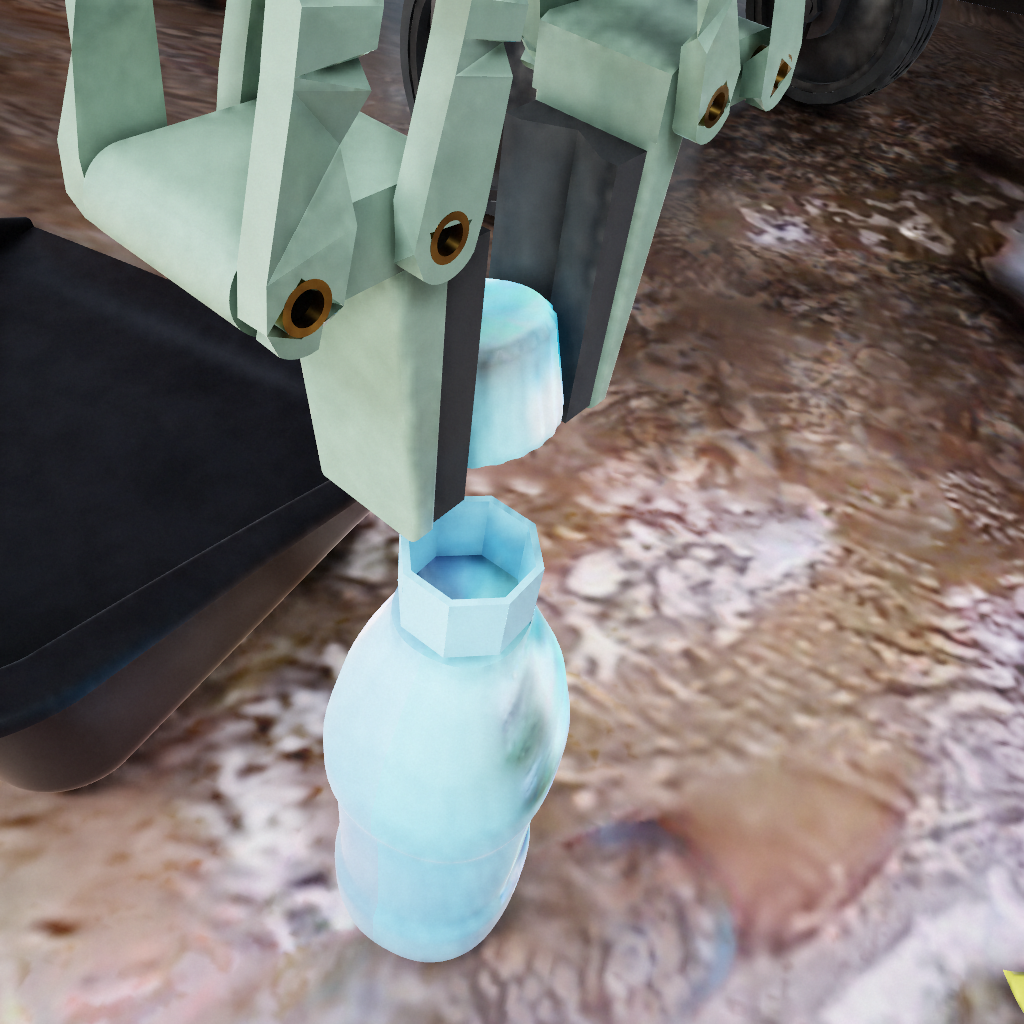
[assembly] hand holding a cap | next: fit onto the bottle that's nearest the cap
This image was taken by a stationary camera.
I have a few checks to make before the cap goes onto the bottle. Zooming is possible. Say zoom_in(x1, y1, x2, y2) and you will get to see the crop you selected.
zoom_in(280, 280, 670, 670)
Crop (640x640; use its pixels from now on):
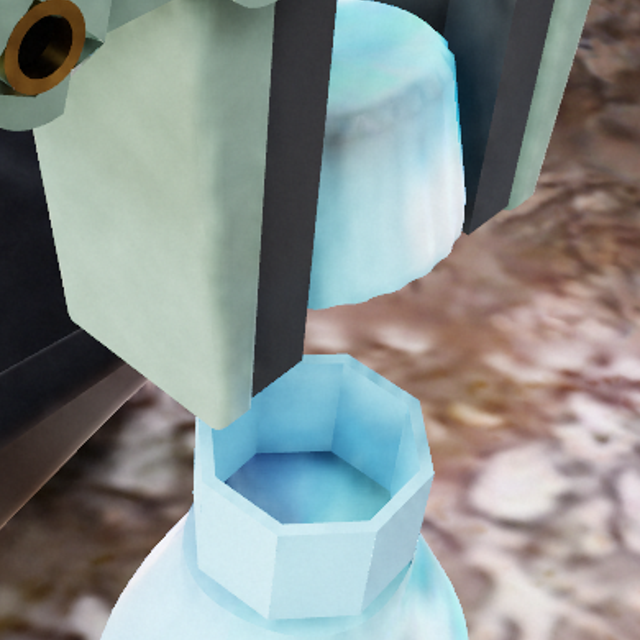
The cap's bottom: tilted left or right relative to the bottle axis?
right
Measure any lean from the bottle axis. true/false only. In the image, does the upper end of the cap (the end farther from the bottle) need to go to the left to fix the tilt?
false
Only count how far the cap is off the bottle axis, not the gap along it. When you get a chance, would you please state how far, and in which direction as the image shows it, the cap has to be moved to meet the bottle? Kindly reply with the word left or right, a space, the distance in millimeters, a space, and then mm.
right 2.6 mm
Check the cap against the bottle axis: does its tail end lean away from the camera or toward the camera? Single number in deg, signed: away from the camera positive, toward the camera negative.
9
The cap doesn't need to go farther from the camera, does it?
No, it doesn't.
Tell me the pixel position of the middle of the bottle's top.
(315, 439)
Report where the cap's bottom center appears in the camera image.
(318, 225)
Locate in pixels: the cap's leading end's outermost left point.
(173, 230)
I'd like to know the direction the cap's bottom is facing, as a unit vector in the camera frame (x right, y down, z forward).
[0.07, 0.78, 0.63]
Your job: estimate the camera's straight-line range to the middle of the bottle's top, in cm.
15.3 cm
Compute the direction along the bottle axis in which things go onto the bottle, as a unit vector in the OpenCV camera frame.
[-0.12, 0.66, 0.74]
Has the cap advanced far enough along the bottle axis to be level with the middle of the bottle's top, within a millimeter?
no
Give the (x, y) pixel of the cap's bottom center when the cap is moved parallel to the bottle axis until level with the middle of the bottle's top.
(306, 322)
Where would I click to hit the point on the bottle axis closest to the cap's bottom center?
(328, 343)
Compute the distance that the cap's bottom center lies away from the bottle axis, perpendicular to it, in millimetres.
17.4 mm
